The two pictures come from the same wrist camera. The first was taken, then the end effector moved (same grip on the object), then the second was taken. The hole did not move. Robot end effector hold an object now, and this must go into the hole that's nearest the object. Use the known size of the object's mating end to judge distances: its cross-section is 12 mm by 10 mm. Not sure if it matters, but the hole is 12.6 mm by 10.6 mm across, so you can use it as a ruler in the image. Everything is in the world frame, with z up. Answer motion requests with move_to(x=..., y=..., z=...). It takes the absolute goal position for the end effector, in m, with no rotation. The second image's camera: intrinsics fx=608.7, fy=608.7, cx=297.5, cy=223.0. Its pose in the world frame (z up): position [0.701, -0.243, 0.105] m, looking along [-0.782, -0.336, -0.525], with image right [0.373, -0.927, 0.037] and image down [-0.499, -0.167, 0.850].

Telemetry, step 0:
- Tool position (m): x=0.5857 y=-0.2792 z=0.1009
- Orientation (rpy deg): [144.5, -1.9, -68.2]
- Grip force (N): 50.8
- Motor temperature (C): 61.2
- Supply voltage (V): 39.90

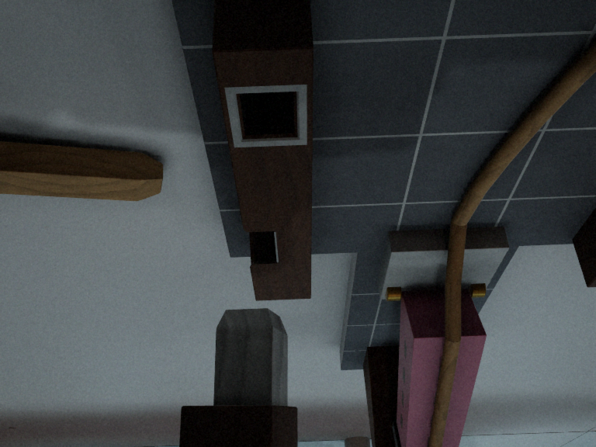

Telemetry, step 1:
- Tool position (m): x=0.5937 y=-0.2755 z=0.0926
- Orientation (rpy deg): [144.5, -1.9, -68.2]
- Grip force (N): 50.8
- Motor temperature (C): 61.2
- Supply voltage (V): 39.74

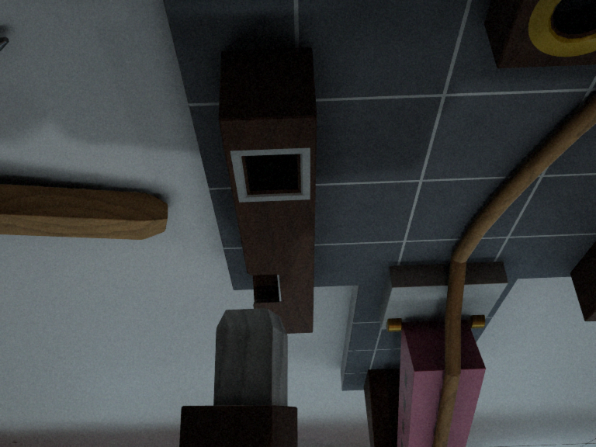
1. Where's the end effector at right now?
x=0.5937 y=-0.2755 z=0.0926

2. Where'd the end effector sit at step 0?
x=0.5857 y=-0.2792 z=0.1009

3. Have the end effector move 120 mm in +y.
move_to(x=0.5937, y=-0.1555, z=0.0926)
